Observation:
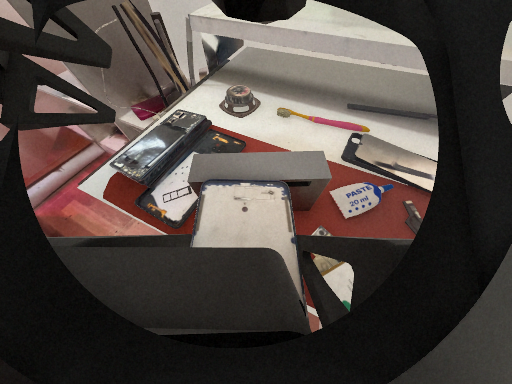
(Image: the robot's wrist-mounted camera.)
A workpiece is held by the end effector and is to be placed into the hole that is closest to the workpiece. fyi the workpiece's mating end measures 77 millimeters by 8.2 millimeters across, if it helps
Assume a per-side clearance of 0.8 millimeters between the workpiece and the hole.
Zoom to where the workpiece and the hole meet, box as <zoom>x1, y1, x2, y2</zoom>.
<zoom>100, 90, 360, 350</zoom>
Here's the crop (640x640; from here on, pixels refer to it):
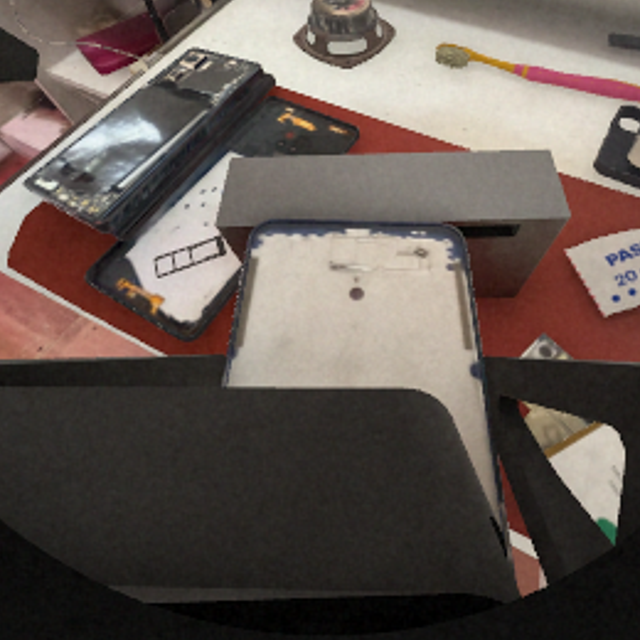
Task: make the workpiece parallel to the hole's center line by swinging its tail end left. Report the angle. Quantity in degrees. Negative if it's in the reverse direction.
0
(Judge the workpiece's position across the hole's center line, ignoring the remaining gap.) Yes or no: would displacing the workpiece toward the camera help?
No
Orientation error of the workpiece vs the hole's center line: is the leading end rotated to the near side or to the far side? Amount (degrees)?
1 deg to the far side
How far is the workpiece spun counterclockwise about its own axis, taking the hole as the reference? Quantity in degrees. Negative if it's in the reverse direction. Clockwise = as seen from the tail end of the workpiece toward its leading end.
-5
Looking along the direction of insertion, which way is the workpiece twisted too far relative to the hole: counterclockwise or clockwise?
clockwise
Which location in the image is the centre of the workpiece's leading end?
(359, 225)
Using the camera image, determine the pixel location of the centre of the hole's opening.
(423, 233)
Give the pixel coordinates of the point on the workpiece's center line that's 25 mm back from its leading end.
(358, 286)
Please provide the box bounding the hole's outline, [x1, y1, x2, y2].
[327, 224, 522, 241]
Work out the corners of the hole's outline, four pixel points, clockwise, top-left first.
(327, 229), (522, 224), (515, 237), (331, 241)
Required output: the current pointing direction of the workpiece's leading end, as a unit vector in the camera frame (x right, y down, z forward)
[-0.02, -0.86, 0.51]
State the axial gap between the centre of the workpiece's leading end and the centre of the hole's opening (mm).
6.3
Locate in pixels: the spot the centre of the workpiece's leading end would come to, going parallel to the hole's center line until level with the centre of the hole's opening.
(359, 211)
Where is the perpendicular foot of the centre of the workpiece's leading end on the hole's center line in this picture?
(425, 246)
